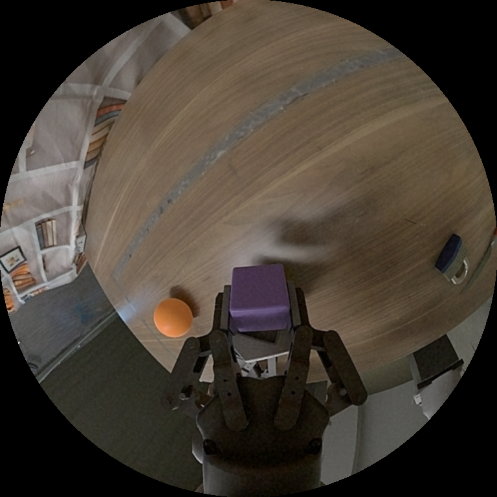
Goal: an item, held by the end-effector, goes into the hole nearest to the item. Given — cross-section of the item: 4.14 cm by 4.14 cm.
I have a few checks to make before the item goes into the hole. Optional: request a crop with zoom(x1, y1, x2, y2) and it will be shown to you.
zoom(210, 260, 310, 360)
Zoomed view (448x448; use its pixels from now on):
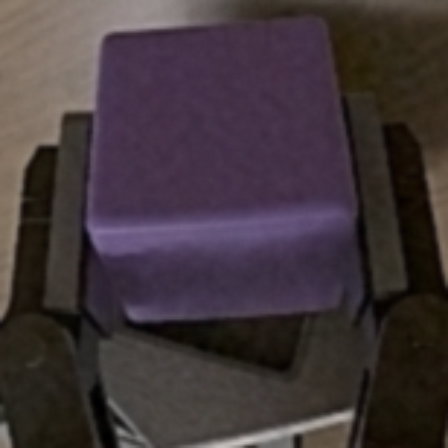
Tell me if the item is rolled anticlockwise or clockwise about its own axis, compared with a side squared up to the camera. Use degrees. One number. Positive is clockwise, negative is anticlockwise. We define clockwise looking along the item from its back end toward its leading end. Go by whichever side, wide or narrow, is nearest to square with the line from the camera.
3.7
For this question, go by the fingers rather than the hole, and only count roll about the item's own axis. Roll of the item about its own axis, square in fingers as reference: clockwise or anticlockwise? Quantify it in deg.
0.8 deg anticlockwise
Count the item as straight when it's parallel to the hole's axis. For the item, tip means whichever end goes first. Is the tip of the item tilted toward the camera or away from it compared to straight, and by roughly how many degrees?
Toward the camera, 7.4°
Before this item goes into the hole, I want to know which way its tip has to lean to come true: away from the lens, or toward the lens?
Away from the lens
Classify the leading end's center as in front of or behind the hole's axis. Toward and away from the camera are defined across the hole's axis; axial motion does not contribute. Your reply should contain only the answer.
behind
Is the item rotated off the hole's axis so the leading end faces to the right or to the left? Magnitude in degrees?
2.0 deg right
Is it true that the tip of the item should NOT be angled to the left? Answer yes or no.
no
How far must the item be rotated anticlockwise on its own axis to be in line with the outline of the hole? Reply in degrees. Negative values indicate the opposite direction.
-19.6
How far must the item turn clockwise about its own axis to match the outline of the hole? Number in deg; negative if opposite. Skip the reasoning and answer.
19.6
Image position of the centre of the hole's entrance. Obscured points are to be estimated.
(224, 259)
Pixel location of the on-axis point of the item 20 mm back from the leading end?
(224, 178)
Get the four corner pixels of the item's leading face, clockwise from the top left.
(134, 152), (318, 138), (340, 310), (128, 323)
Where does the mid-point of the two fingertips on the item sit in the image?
(222, 151)
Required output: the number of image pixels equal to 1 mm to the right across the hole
4.6
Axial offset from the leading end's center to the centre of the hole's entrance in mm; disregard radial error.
12.9 mm
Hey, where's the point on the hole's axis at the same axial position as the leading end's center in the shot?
(222, 241)
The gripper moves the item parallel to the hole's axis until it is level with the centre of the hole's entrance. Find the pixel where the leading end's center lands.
(230, 247)
